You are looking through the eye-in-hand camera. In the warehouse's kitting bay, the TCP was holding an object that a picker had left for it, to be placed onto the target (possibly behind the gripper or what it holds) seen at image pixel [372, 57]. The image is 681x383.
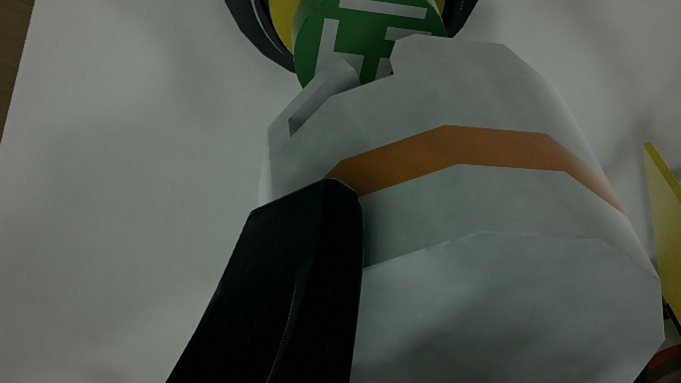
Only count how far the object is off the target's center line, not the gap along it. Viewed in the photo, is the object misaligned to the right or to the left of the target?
Right

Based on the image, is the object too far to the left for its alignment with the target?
No

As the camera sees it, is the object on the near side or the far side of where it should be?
the far side

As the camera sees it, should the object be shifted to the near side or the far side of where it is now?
the near side

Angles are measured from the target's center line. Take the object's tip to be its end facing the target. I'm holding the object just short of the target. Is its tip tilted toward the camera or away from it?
Toward the camera.

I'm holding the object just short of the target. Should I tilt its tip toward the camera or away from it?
Away from the camera.
